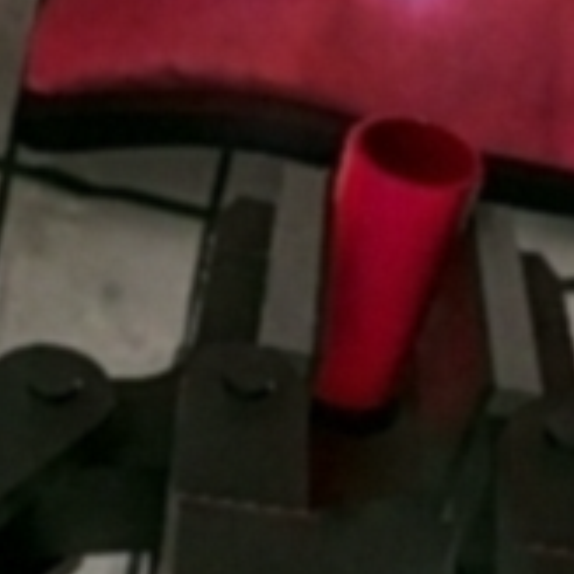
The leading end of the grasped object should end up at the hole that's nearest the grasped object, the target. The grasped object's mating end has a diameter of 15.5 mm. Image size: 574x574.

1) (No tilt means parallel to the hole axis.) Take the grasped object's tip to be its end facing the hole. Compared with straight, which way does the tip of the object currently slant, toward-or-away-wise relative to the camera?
Away from the camera
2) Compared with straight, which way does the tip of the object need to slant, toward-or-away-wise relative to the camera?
Toward the camera
